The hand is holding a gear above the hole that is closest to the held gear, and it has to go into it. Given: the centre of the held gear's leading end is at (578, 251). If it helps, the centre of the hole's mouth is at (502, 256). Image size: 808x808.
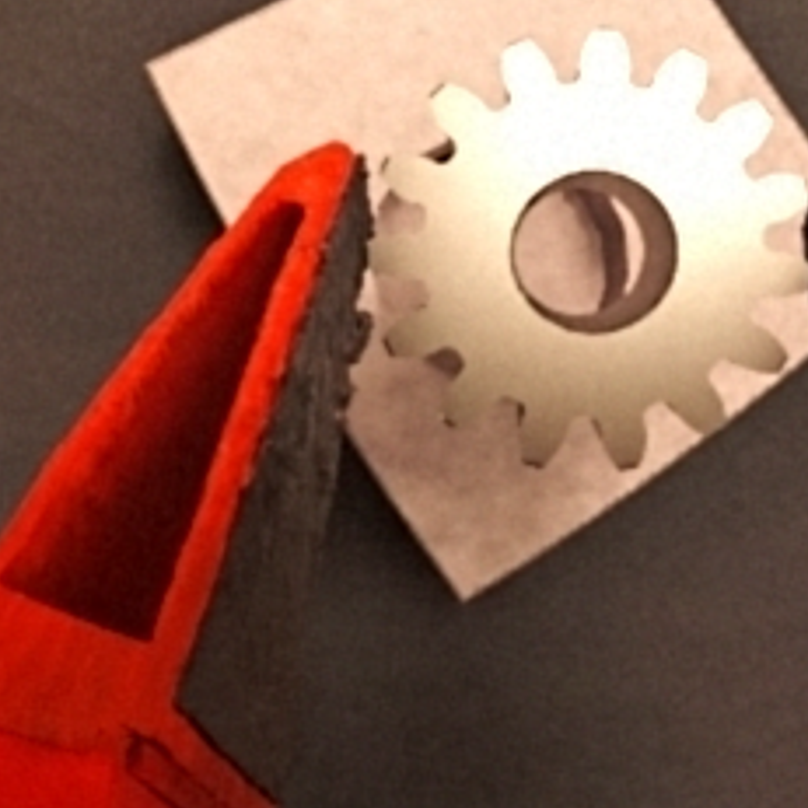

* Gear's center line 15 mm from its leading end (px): (587, 251)
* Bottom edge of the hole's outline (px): (501, 387)
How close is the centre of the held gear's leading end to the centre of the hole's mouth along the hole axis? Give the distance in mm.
Hard to tell when looking along the axis: probably 49 to 68 mm. A side view would help.
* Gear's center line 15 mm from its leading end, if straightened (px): (615, 233)
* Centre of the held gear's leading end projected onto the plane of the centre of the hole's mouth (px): (494, 289)
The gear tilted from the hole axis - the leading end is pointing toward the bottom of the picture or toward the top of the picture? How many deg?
7° up
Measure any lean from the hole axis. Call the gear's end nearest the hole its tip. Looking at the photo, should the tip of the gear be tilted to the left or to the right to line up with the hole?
To the left.
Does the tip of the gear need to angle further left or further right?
Further left
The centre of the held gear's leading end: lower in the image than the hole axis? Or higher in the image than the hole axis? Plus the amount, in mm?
5.8 mm lower
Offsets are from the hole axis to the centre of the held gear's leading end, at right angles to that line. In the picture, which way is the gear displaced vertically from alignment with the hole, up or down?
Down
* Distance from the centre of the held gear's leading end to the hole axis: 5.9 mm
